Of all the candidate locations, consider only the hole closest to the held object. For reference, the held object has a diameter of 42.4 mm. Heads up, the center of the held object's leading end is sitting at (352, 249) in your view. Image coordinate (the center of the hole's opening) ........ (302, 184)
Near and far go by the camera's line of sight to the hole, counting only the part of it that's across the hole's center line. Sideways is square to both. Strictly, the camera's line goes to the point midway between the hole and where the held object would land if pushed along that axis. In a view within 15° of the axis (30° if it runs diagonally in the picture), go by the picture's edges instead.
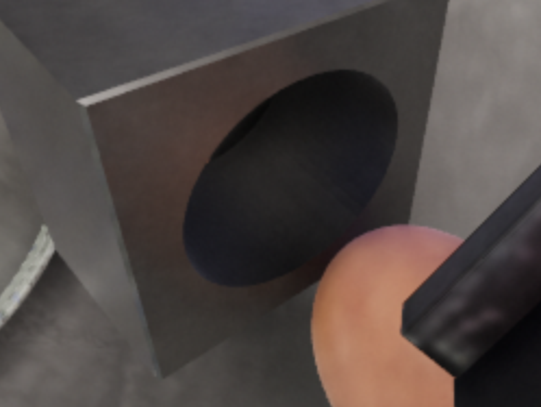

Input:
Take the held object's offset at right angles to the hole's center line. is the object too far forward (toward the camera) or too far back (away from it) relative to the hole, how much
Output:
too far back, 27.8 mm

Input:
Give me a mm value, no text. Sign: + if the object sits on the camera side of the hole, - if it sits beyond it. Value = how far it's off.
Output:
-27.8

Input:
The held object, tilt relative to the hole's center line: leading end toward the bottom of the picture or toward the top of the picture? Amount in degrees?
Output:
up, 8.1°

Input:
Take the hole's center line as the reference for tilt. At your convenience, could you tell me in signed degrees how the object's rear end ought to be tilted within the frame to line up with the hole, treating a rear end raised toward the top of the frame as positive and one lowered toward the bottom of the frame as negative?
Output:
+8.1°
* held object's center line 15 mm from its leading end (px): (395, 303)
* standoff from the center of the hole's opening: 1.0 mm
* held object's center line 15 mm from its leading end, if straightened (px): (402, 295)
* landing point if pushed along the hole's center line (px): (349, 246)
